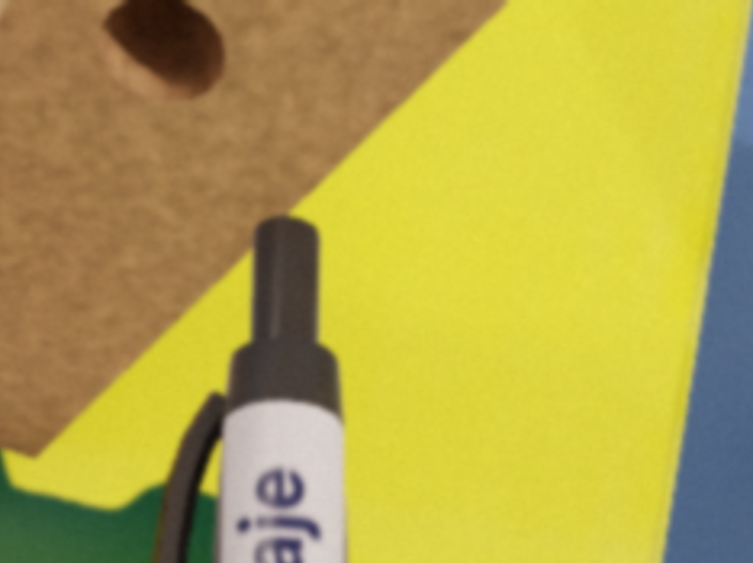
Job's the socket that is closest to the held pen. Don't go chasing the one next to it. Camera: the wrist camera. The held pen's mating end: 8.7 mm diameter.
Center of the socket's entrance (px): (162, 51)
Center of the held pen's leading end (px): (286, 237)
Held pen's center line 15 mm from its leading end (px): (283, 430)
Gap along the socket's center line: 12.1 mm
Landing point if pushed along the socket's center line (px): (290, 90)
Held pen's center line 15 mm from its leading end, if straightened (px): (281, 424)
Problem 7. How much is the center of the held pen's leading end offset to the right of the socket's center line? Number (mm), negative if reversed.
9.8
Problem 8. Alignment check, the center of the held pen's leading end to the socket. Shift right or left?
Left
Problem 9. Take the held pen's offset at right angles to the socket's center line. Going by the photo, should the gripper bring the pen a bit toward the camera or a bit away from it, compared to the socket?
A bit toward the camera, 2.4 mm.
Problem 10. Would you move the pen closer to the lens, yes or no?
Yes
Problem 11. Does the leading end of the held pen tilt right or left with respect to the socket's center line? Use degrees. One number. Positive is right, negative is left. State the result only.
-1
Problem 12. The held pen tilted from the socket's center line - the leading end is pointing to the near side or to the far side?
Near side
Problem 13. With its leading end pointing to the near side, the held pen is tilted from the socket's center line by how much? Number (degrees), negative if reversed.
3
